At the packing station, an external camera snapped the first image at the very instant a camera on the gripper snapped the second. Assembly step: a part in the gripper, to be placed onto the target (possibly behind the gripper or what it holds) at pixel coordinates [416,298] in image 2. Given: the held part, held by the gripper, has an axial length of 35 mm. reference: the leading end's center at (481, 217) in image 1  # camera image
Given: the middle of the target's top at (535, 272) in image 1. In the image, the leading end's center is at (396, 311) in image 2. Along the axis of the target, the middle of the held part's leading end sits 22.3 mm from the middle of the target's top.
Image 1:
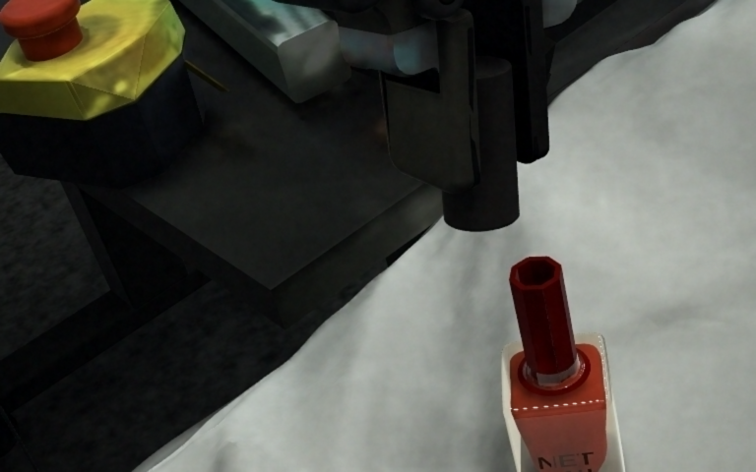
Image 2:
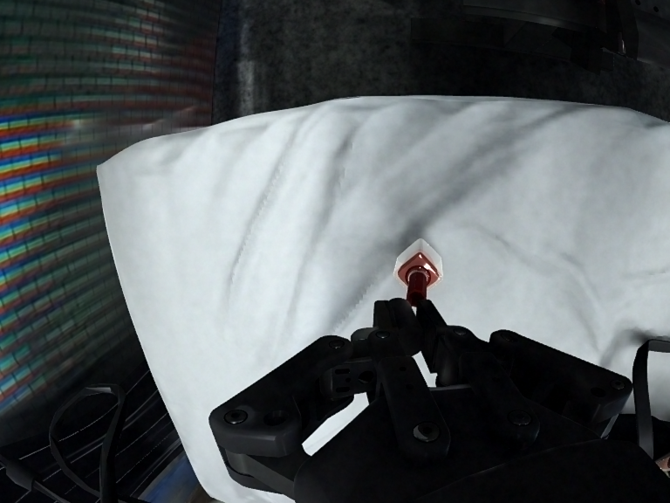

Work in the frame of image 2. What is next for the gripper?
Tilt the part's back end 14 deg left and 6 deg away from the camera, pivoting on its leading end. Shift the part 10 mm right and 2 mm away from the camera. Then push it straight on.

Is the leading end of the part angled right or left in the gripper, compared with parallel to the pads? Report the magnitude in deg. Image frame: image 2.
0 deg

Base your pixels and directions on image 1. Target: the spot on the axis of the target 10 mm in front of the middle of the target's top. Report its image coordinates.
(528, 239)

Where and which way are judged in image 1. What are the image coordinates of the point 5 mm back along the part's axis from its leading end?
(480, 196)

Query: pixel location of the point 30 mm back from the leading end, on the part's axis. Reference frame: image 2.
(406, 337)

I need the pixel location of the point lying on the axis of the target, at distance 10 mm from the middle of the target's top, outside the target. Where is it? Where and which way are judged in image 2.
(415, 306)

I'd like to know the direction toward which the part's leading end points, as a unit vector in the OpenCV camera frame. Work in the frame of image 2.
[0.01, -0.25, 0.97]

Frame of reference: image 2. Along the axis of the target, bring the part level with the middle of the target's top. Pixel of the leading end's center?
(400, 293)

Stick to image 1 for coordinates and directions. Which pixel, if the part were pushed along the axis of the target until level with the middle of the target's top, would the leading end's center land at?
(498, 292)
